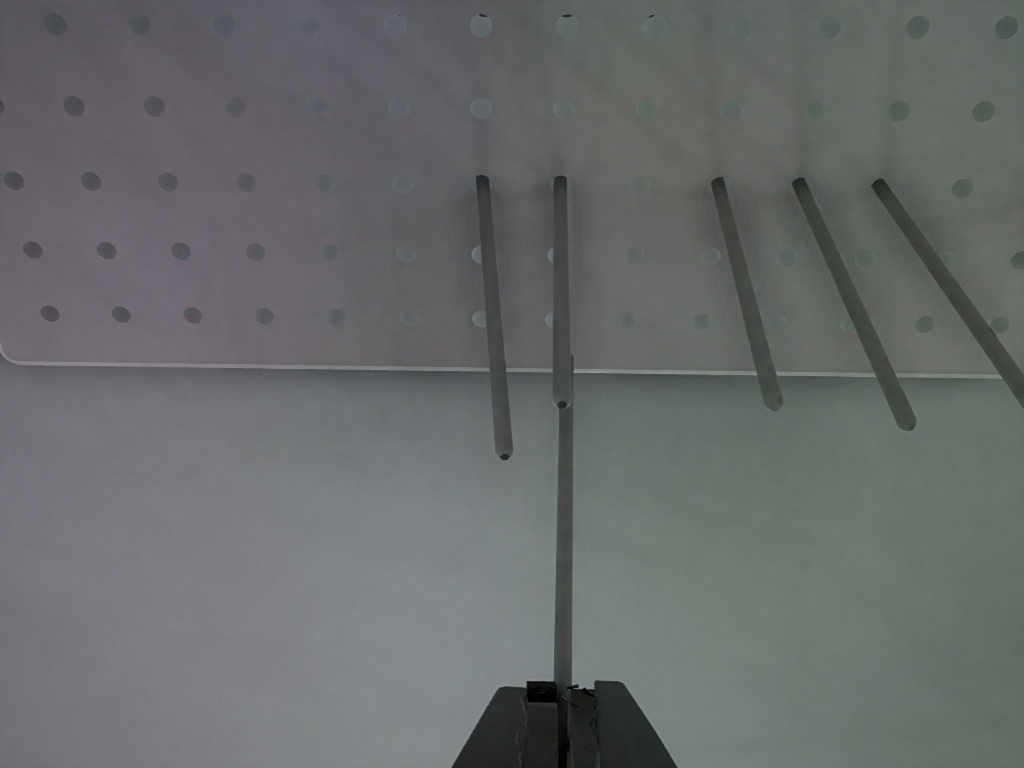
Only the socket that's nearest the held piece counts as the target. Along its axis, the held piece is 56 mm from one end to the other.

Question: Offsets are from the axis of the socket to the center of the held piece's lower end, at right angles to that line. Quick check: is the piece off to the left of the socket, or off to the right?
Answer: It's off to the right.

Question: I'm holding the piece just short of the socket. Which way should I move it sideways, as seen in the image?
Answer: Left.

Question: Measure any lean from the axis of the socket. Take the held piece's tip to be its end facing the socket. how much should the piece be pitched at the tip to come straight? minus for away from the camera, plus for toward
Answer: -8°

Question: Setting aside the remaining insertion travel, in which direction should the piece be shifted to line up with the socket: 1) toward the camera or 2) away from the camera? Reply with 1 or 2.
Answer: 2

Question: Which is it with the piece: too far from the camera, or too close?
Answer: Too close to the camera, 2.3 mm.

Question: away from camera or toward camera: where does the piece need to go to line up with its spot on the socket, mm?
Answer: away from camera, 2.3 mm
